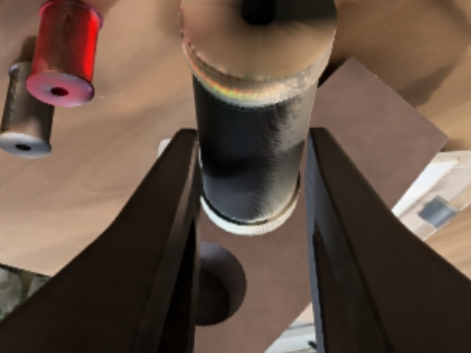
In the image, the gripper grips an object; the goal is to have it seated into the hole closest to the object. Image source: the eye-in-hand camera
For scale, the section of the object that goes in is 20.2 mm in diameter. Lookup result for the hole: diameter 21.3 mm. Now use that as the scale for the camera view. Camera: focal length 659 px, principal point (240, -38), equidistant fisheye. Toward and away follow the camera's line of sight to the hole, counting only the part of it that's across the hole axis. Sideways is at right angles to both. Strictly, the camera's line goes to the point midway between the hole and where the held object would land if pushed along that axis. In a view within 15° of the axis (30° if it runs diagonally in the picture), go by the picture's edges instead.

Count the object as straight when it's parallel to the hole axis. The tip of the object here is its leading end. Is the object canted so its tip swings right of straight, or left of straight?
Right
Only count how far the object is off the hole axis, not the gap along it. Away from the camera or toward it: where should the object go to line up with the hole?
Toward it
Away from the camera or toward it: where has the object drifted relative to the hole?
Away from it
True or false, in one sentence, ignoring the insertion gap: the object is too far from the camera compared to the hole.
True, it is too far from the camera.
